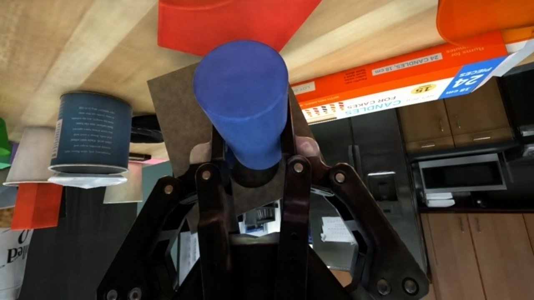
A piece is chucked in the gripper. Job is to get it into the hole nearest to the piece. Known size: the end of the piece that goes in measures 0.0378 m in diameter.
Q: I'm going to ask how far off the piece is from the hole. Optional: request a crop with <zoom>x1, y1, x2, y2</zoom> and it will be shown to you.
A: <zoom>220, 40, 390, 210</zoom>
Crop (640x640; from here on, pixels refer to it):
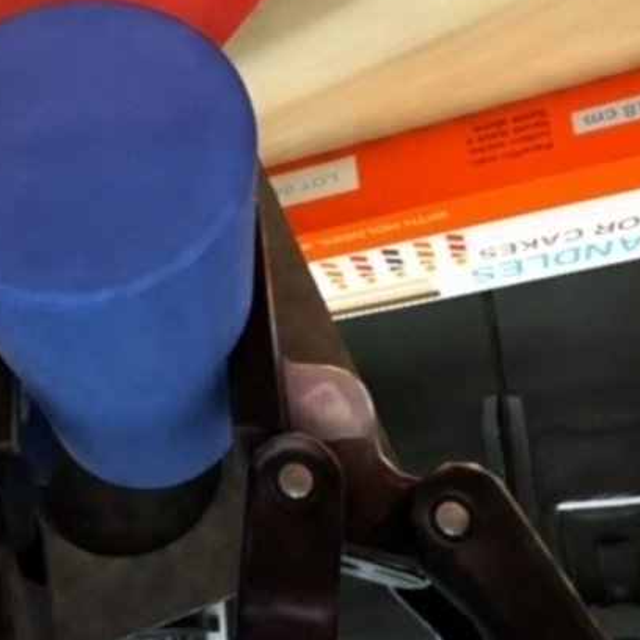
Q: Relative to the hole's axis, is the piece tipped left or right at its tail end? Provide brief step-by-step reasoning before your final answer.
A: Leading end at (149, 393)
50 mm back along its center line: (111, 264)
If it were straight, that would be at (122, 301)
The difference has a component of 11.2 px left
At about 7.55 px/mm, that's 11.2 / 7.55 = 1.5 mm
Its tail end leans asin(1.5 / 50) = 2° that way, so its leading end points right
=> Left
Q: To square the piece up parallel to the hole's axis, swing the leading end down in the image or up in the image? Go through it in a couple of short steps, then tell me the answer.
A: Leading end at (149, 393)
50 mm back along its center line: (111, 264)
If it were straight, that would be at (122, 301)
The difference has a component of 37.6 px up in the image
At about 7.14 px/mm, that's 37.6 / 7.14 = 5.3 mm
Its tail end leans asin(5.3 / 50) = 6° that way, so its leading end points down in the image
=> Up
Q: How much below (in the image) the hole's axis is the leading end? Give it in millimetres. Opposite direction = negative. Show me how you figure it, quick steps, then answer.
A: Leading end at (149, 393), hole at (121, 453)
Gap along the axis ≈ 7.6 mm
Pushed straight in, it lands at (151, 402)
Its miss has a component of 50.8 px up in the image
Scale that way ≈ 4.95 px/mm
Offset = 50.8 / 4.95 = 10.3 mm
=> -10.3
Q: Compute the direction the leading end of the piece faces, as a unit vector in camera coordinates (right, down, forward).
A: [0.07, 0.32, 0.95]
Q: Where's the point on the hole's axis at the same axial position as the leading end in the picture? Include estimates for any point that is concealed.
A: (116, 446)
